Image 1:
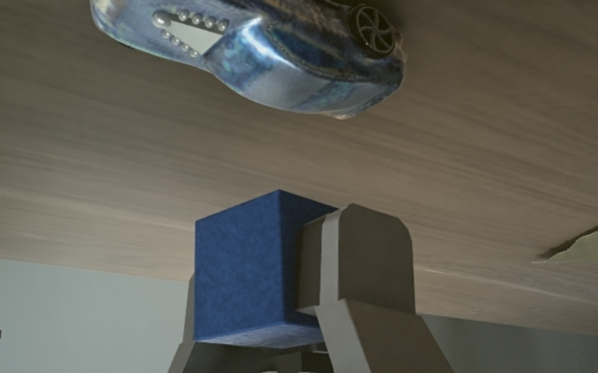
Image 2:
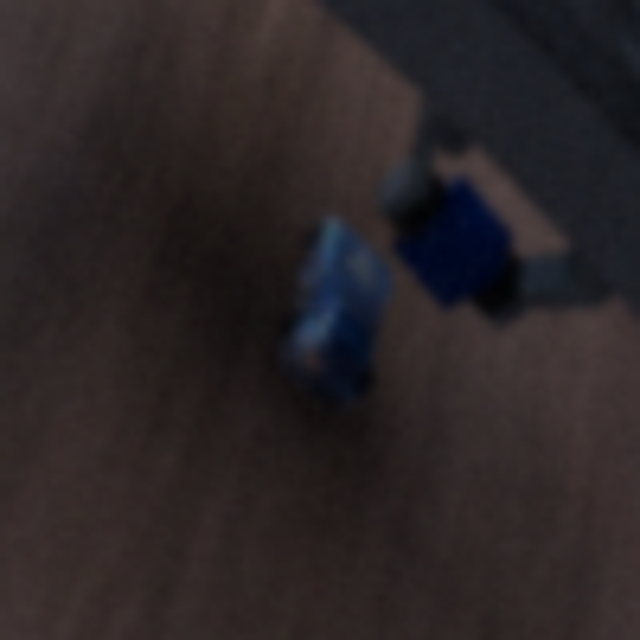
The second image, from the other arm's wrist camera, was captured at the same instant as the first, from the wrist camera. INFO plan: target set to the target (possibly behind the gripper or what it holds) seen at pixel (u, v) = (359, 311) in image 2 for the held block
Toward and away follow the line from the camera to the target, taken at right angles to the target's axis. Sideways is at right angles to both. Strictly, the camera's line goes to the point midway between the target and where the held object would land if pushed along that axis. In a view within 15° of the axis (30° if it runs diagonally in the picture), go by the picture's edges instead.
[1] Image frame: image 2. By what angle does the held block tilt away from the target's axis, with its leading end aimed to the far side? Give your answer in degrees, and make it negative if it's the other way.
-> 1
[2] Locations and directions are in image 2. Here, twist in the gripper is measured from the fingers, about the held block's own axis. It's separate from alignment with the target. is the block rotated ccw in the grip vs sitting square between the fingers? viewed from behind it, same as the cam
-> no
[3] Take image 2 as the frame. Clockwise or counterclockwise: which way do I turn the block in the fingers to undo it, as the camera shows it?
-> counterclockwise
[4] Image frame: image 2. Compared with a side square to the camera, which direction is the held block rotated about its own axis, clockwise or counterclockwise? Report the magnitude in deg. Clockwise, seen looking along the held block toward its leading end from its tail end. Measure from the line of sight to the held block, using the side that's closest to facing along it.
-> Can't tell exactly from this view: probably between 3 degrees clockwise and 33 degrees counterclockwise. A closer look or another angle would help.
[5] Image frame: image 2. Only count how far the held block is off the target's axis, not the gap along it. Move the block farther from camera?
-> No
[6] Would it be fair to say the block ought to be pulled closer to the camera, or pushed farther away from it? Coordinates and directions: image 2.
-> pulled
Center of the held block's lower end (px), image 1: [278, 217]
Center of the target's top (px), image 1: [290, 93]
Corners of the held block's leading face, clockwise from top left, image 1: [193, 220], [279, 187], [362, 214], [278, 240]
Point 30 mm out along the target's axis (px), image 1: [293, 215]
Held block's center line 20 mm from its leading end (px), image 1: [282, 313]
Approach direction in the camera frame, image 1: [-0.03, -0.93, 0.37]
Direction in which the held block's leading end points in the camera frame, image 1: [-0.05, -0.93, 0.35]
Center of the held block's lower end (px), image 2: [428, 260]
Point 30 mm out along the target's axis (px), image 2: [418, 270]
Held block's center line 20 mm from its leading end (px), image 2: [469, 231]
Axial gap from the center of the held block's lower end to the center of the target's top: 32.0 mm
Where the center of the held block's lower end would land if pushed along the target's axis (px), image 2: [366, 304]
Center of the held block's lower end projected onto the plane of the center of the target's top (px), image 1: [275, 84]
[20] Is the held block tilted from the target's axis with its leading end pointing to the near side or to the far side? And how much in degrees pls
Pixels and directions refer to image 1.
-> Near side, 1 degree
